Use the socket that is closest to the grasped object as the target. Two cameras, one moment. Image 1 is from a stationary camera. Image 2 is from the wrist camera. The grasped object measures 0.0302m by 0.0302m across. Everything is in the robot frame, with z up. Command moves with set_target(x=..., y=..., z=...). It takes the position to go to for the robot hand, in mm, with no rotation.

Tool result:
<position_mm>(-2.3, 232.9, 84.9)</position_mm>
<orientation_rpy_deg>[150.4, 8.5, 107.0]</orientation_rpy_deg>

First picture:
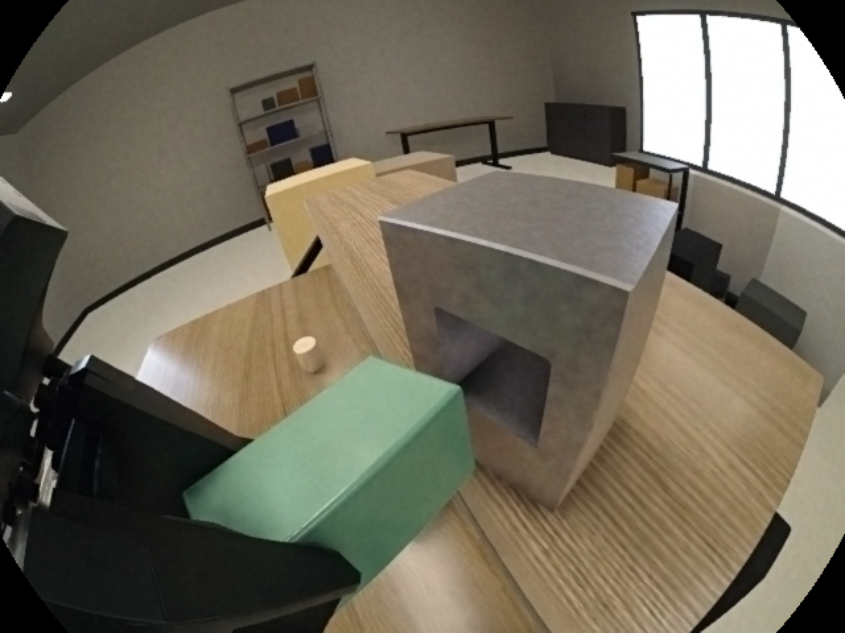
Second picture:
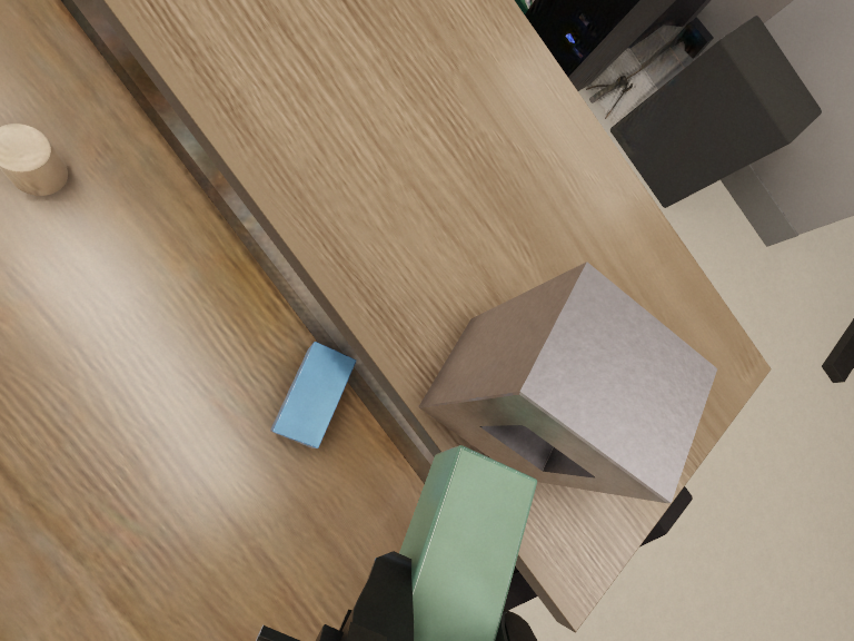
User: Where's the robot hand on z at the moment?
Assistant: 84.9

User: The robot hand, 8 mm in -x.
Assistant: set_target(x=-10.3, y=232.9, z=84.9)

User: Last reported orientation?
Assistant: [150.4, 8.5, 107.0]
